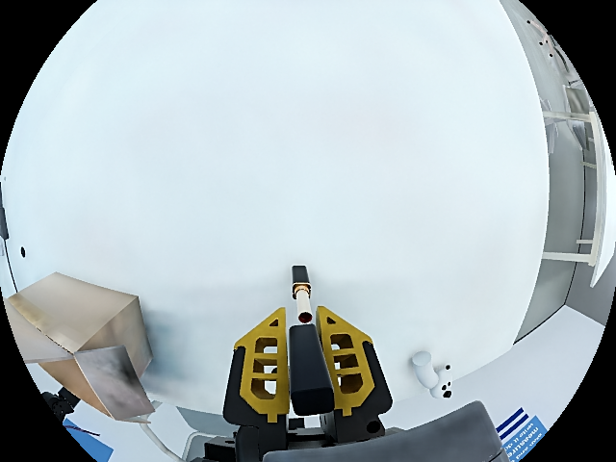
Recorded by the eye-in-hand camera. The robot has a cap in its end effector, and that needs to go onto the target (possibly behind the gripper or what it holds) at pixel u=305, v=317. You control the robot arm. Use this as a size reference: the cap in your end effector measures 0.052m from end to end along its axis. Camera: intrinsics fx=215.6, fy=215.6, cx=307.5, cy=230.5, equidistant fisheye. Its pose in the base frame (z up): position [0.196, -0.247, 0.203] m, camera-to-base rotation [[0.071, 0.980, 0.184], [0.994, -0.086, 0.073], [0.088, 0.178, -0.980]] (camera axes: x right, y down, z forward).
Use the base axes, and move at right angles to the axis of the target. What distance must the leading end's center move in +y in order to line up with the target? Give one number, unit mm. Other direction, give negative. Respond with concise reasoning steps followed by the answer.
Move right ≈ 2.5 mm, along [-0.02, 1.00, 0.00]
Move away from the camera ≈ 3.2 mm, along [1.00, 0.02, 0.00]
y: 2.5 × 1.0 + 3.2 × 0.02 = 2.6 mm
Answer: 2.6

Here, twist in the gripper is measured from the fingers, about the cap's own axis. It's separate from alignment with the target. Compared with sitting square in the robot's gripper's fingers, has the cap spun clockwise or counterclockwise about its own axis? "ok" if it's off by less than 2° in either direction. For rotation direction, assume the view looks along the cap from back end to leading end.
counterclockwise

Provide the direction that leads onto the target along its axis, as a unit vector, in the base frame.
[0.00, 0.00, -1.00]

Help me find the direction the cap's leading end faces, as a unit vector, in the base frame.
[0.17, -0.01, -0.99]

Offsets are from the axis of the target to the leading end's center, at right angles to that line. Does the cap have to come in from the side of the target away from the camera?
No

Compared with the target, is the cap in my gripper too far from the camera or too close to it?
It's too close to the camera.

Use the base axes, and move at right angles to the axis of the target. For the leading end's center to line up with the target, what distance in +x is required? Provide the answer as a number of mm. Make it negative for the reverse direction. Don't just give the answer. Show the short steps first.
Move right ≈ 2.5 mm, along [-0.02, 1.00, 0.00]
Move away from the camera ≈ 3.2 mm, along [1.00, 0.02, 0.00]
x: 2.5 × -0.02 + 3.2 × 1.0 = 3.2 mm
Answer: 3.2

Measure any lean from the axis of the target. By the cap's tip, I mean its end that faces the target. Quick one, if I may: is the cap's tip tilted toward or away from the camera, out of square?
Away

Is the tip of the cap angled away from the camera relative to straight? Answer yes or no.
yes
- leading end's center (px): (303, 336)
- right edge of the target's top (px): (312, 316)
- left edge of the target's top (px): (298, 318)
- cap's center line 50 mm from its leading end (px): (312, 399)
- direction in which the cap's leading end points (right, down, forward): [-0.08, -0.01, 1.00]
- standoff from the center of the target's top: 23.4 mm
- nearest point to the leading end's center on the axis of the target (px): (308, 340)
